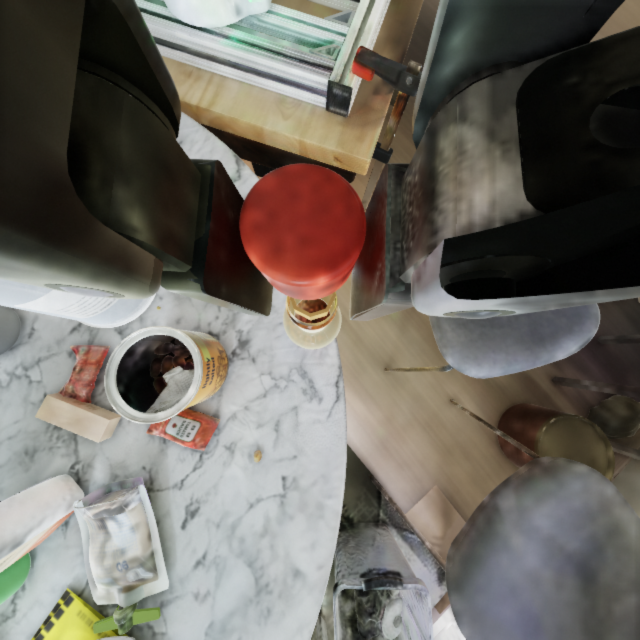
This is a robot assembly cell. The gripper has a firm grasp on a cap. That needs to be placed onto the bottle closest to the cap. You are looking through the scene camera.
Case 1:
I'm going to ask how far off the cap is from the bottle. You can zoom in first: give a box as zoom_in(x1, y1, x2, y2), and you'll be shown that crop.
zoom_in(170, 160, 350, 340)
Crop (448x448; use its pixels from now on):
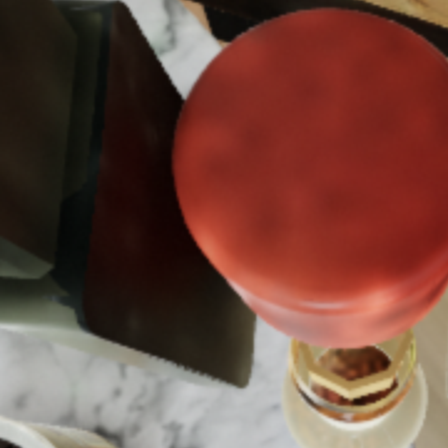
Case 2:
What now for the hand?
Move the cap 2 mm to the near side. Then push it straight on.
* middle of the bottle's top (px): [354, 331]
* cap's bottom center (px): [341, 229]
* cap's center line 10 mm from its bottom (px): [336, 174]
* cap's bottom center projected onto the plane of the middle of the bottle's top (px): [348, 322]
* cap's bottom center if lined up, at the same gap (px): [350, 243]
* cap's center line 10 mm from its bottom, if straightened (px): [337, 172]
